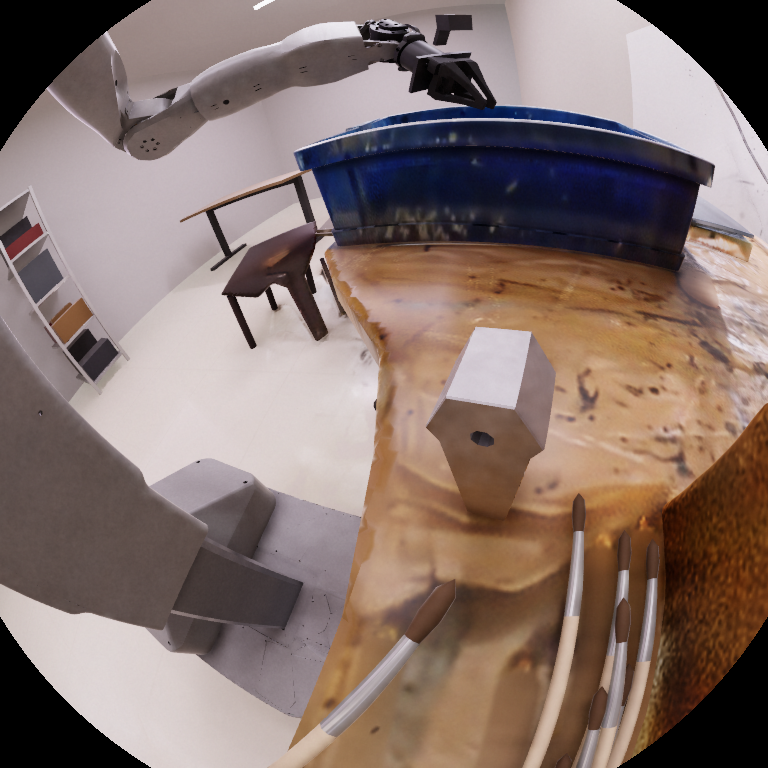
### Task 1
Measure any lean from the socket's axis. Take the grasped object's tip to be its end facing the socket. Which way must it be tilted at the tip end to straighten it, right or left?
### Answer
left
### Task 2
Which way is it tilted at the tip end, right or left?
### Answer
right
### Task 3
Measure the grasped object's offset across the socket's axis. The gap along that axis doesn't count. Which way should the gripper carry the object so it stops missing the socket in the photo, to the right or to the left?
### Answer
It should carry it to the left.
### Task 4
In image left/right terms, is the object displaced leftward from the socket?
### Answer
No
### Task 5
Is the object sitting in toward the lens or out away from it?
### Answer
out
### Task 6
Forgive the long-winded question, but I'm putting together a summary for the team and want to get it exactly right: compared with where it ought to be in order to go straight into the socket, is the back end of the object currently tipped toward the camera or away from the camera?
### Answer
Away
